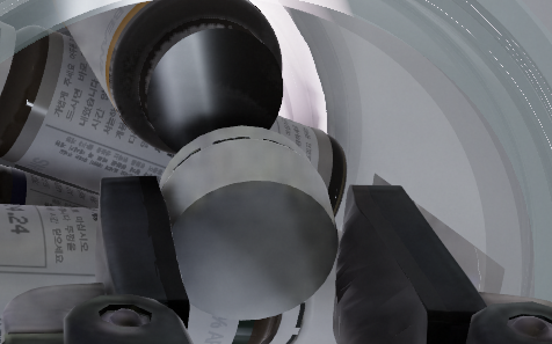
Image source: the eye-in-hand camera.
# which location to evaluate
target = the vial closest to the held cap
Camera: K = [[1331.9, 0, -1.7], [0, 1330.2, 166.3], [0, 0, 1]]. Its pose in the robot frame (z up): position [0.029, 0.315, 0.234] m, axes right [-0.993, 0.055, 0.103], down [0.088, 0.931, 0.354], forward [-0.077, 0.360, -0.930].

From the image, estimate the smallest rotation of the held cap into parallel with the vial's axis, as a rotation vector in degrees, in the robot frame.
[10, -8, 0]
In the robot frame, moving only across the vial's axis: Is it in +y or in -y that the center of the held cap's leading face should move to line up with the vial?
-y
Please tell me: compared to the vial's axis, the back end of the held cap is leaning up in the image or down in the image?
Down
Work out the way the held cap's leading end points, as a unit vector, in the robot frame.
[-0.13, -0.18, -0.97]
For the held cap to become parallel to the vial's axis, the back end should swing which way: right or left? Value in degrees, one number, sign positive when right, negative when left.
7
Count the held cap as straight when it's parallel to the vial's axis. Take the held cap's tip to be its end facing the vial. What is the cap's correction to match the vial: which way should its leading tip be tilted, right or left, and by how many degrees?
Left, 7 degrees
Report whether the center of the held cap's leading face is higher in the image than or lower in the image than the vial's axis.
Lower
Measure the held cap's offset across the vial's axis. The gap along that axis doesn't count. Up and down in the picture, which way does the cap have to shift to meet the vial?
Up
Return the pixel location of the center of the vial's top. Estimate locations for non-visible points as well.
(215, 95)
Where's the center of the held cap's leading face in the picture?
(236, 193)
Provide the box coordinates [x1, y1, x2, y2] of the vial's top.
[147, 28, 282, 160]
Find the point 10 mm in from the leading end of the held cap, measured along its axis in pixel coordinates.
(247, 237)
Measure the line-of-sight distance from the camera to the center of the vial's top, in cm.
17.6 cm
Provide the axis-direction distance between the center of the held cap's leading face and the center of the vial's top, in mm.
5 mm
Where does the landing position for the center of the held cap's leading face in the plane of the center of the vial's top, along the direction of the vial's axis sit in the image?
(226, 179)
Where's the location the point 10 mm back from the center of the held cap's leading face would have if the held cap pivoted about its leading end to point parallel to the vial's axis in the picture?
(258, 223)
